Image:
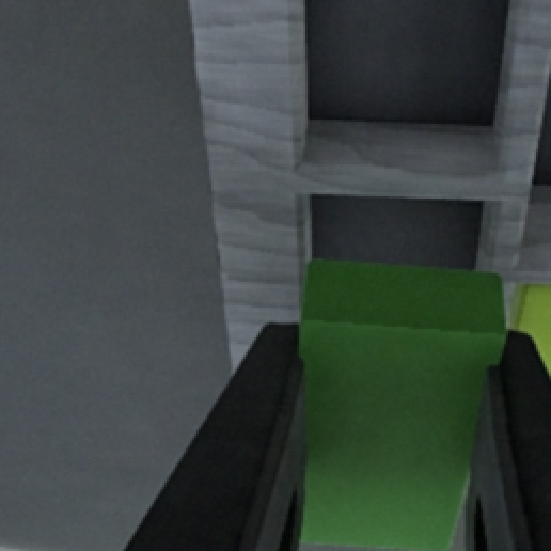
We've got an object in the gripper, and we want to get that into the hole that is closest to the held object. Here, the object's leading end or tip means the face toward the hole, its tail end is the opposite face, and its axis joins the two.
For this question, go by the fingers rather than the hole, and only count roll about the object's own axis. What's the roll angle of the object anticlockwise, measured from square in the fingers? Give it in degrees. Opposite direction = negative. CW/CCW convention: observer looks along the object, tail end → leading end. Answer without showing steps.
-2
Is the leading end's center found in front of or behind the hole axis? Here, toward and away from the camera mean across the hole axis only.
in front
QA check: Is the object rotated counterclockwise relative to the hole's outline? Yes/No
No
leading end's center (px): [386, 388]
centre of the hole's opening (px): [392, 327]
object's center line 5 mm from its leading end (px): [385, 430]
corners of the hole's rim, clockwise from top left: [301, 196], [498, 204], [464, 432], [307, 425]
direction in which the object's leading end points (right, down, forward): [0.03, -0.61, 0.79]
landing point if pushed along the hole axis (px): [389, 291]
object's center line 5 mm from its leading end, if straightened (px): [385, 430]
